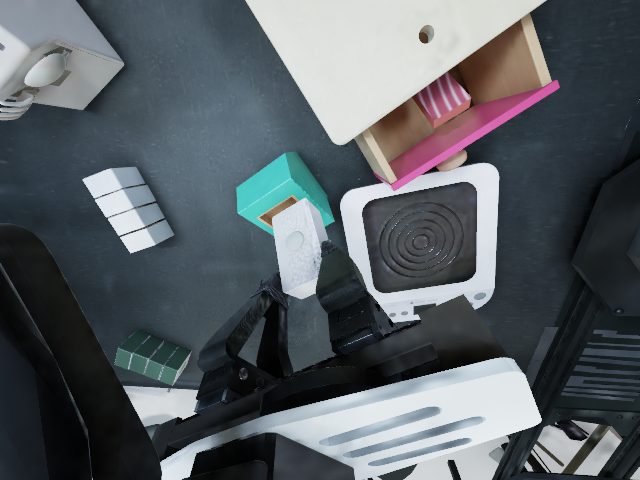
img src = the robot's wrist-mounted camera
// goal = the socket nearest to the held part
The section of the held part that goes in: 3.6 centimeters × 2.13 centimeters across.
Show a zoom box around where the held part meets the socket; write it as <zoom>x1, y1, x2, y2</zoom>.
<zoom>240, 170, 420, 350</zoom>
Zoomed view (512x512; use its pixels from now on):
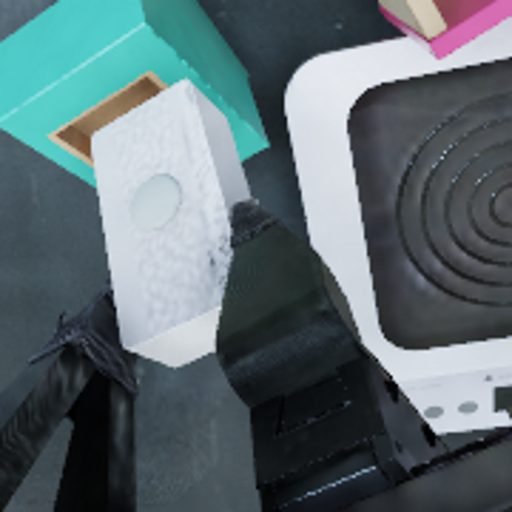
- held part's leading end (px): (158, 123)
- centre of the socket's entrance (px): (121, 123)
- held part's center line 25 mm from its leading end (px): (173, 189)
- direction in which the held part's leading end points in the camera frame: [-0.22, -0.81, 0.55]
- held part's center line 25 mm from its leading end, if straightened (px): (173, 188)
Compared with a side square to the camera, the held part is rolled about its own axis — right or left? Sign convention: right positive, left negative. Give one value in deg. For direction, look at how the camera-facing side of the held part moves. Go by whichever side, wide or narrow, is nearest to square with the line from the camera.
-26
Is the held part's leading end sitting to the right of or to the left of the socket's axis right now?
right
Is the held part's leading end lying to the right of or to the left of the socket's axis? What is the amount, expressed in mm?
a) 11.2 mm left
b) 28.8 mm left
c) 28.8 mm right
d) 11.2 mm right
d
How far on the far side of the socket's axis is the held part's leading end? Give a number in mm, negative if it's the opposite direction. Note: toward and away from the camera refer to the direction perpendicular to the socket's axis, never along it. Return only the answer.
-8.6
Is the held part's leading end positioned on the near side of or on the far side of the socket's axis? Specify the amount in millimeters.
8.6 mm to the near side
